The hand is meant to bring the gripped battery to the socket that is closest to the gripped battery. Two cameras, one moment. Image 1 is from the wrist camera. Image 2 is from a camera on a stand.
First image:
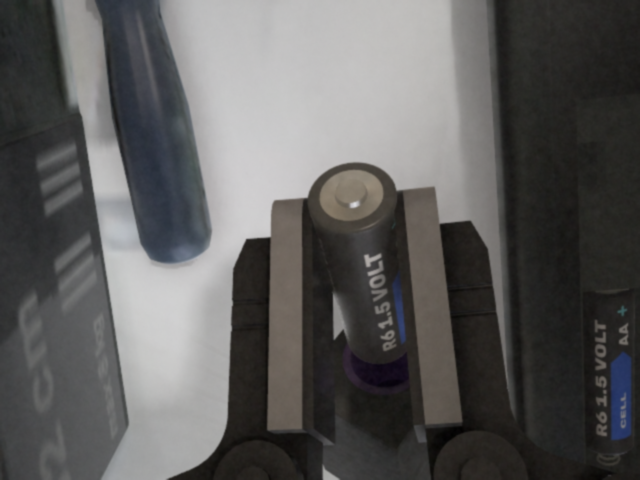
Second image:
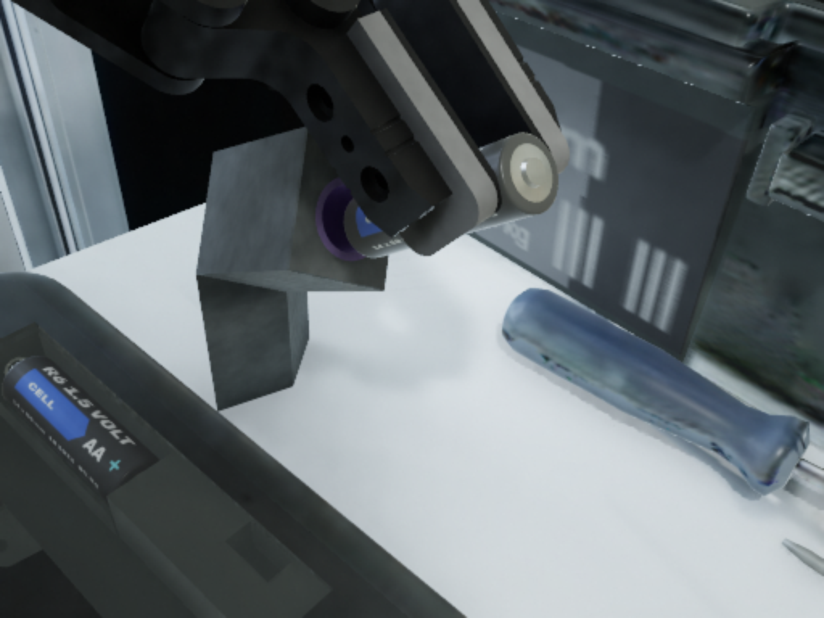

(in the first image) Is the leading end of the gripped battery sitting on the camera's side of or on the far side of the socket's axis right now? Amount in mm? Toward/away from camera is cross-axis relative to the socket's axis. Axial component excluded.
far side, 2 mm

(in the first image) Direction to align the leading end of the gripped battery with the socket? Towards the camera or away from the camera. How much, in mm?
towards, 2 mm

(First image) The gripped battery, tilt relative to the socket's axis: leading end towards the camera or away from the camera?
away

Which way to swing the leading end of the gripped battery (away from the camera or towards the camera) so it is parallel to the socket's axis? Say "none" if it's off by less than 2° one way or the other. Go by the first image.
towards

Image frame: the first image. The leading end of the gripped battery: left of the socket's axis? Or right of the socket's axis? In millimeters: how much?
0 mm
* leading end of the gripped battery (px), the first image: (379, 334)
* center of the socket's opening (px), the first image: (385, 356)
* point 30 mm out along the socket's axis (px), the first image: (368, 266)
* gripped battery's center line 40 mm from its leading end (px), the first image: (357, 225)
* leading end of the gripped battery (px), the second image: (369, 226)
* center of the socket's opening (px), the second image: (350, 218)
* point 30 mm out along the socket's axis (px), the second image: (446, 207)
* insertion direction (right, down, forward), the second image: [-0.67, -0.01, 0.75]
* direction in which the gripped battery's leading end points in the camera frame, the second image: [-0.60, 0.10, 0.79]
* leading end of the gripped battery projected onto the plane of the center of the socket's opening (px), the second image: (356, 227)
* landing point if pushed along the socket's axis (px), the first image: (382, 347)
